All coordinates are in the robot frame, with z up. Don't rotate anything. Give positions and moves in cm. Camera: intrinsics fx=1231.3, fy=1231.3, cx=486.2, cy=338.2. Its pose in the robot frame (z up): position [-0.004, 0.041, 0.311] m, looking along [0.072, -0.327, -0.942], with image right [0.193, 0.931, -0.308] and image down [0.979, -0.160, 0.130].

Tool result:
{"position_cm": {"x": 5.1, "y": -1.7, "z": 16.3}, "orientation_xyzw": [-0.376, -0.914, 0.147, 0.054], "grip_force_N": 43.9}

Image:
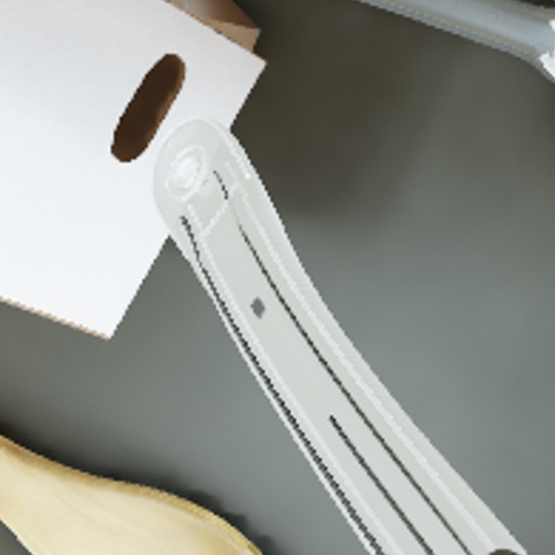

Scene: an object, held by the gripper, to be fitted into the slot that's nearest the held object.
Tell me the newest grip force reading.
43.9 N

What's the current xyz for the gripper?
{"x": 5.1, "y": -1.7, "z": 16.3}

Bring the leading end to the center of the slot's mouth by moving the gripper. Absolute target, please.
{"x": 4.4, "y": -2.0, "z": 16.5}
